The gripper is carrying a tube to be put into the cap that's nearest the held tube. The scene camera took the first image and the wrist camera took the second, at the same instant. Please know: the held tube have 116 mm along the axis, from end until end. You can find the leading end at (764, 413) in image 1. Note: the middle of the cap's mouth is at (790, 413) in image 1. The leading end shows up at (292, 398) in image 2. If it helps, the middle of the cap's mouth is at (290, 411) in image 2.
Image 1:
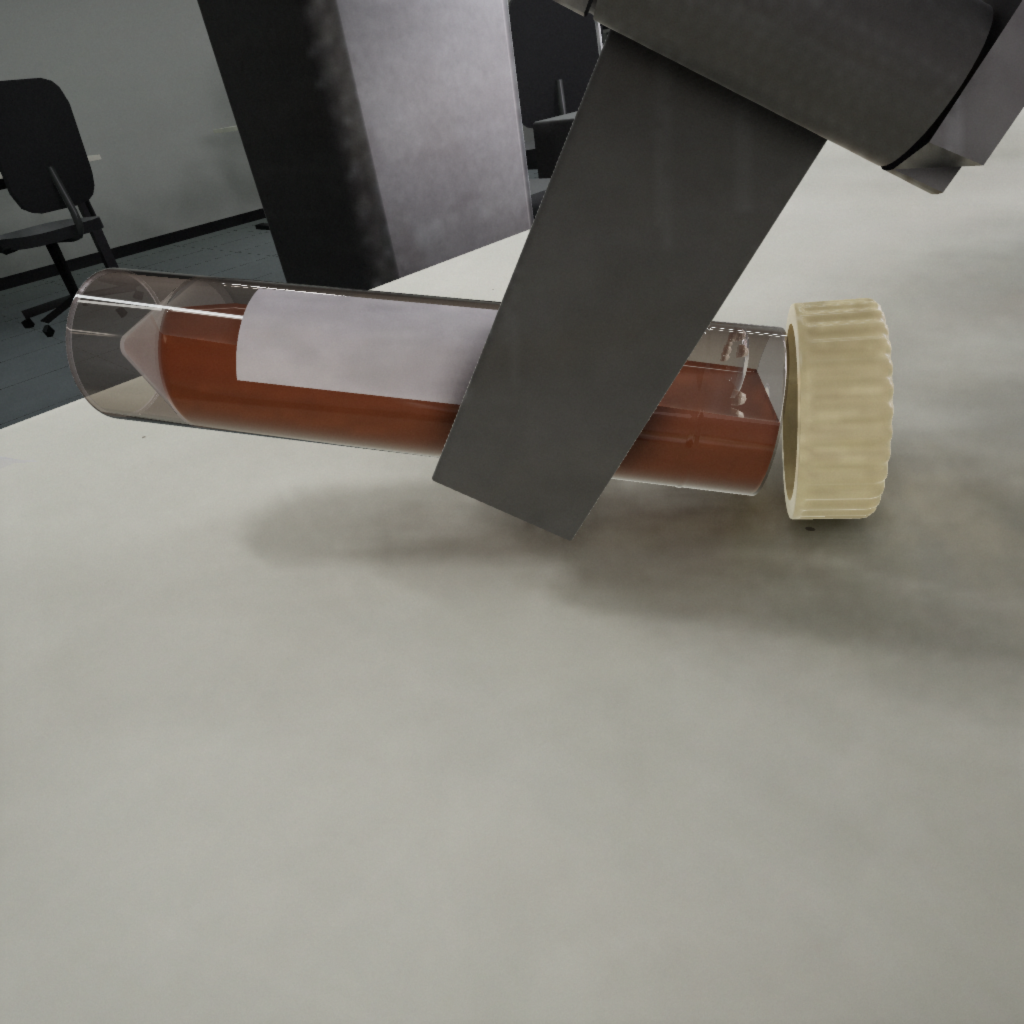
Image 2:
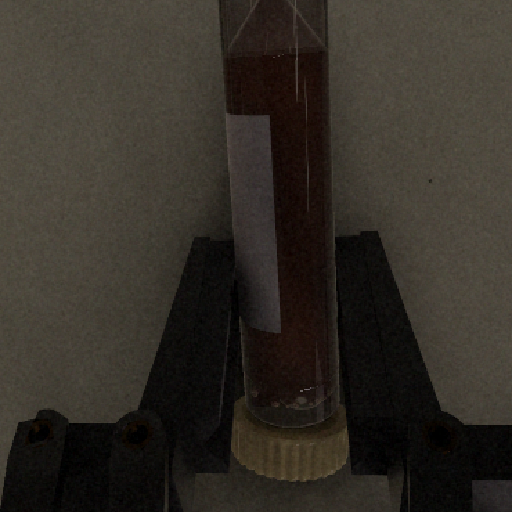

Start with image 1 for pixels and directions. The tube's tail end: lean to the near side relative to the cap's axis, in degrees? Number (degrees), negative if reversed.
+9
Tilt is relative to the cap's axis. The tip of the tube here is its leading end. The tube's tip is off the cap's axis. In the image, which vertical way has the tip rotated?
Down
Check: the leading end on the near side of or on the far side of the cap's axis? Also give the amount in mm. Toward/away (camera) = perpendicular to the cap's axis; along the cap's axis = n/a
0 mm
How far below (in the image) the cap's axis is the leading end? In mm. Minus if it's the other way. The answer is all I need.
0
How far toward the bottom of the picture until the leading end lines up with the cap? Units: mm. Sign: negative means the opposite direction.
0
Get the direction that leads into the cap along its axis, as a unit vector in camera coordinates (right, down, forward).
[0.95, 0.00, -0.30]
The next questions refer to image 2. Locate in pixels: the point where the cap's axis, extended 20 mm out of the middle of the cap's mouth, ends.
(292, 344)
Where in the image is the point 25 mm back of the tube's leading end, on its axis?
(288, 320)
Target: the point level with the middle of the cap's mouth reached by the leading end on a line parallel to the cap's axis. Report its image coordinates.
(291, 411)
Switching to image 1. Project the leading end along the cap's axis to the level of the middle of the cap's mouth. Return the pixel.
(789, 412)
